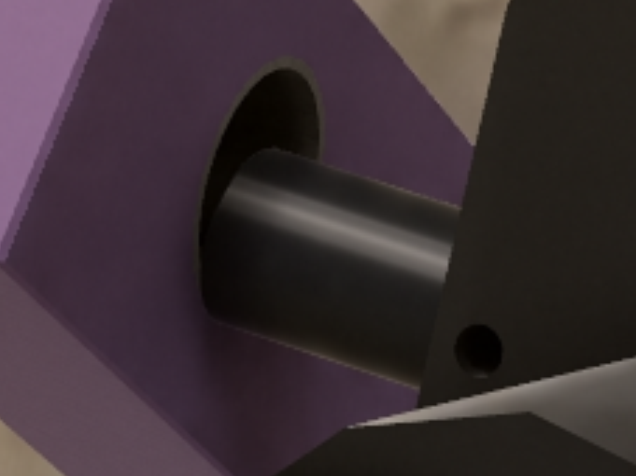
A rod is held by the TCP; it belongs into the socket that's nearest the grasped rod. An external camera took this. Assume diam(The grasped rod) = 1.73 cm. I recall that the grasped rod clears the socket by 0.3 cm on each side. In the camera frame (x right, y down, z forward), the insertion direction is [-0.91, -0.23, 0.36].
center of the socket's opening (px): [260, 188]
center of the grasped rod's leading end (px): [247, 235]
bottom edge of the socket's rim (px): [227, 307]
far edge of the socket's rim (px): [309, 202]
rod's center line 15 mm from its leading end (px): [385, 280]
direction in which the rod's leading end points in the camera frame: [-0.89, -0.27, 0.37]
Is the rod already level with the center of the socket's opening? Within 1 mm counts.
yes
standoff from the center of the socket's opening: 0.8 mm
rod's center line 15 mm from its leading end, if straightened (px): [388, 273]
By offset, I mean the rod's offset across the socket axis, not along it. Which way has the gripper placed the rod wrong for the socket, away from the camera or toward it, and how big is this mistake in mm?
Toward the camera, 1.7 mm.
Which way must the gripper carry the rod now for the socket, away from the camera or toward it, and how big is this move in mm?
Away from the camera, 1.7 mm.
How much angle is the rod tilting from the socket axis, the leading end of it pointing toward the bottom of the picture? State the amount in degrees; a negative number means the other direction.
-3
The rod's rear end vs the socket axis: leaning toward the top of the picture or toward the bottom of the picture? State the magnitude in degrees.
down, 3°
